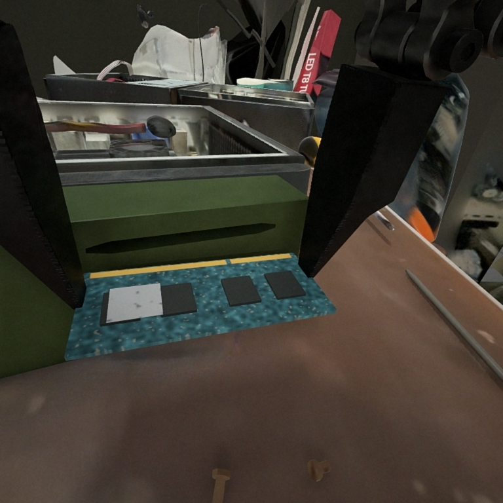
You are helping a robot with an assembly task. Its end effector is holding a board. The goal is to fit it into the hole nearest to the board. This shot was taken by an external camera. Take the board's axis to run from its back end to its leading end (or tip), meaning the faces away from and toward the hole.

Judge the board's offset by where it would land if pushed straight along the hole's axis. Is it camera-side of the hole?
No.
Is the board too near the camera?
No
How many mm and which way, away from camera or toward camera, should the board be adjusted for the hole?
0.9 mm toward the camera.
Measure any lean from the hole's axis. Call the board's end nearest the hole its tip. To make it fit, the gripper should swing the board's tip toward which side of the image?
Left
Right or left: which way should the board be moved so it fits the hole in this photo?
right
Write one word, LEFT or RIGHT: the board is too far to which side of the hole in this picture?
LEFT
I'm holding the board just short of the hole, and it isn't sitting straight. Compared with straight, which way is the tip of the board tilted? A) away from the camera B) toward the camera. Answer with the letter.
A
